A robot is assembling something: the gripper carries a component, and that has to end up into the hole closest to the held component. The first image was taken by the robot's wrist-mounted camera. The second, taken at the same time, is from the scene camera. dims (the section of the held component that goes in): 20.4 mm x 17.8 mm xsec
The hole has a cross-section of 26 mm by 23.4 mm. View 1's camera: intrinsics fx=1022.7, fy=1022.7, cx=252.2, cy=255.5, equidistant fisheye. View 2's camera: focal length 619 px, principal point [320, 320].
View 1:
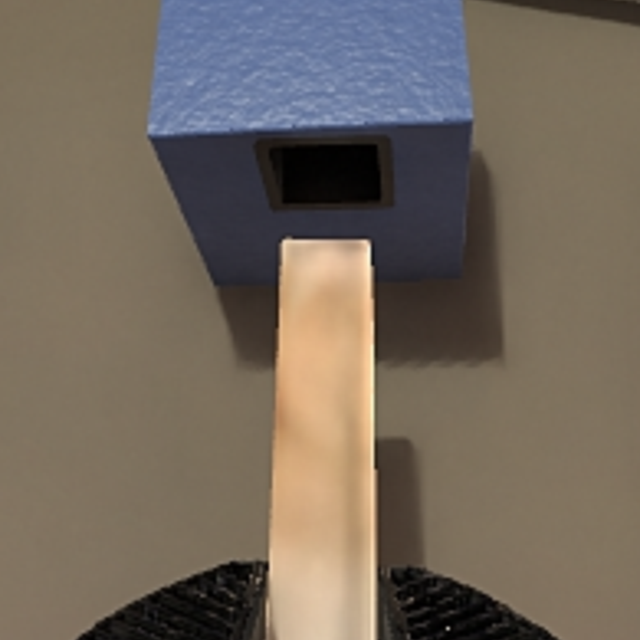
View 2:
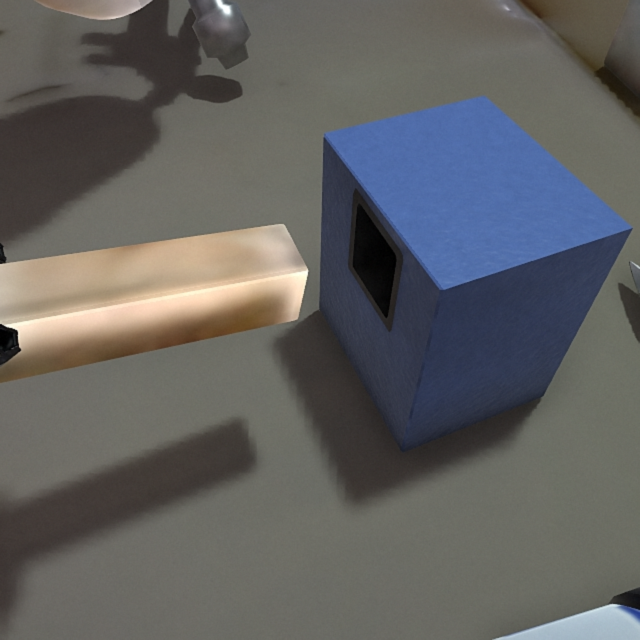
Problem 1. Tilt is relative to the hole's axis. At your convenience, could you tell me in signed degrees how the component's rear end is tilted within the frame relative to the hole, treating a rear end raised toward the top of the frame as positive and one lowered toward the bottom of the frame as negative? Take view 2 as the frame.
+5.3°

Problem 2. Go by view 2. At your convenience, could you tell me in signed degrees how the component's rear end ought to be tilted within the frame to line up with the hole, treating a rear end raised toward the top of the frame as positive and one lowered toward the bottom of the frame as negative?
-5.3°

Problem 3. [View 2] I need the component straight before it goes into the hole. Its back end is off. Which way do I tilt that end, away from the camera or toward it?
Away from the camera.

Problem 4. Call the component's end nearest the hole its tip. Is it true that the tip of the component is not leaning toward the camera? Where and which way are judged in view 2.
Yes

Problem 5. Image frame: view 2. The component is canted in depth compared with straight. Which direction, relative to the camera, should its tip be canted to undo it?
Toward the camera

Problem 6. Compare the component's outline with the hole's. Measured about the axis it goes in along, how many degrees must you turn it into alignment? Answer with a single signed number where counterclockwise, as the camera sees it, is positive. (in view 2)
+3.1 degrees

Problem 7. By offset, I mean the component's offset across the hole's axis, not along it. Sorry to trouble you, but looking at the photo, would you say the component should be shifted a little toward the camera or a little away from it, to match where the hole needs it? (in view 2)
away

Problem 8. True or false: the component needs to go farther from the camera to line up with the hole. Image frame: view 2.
True

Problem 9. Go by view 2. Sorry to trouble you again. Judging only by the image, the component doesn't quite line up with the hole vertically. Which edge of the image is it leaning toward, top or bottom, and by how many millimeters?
Top, 4 mm
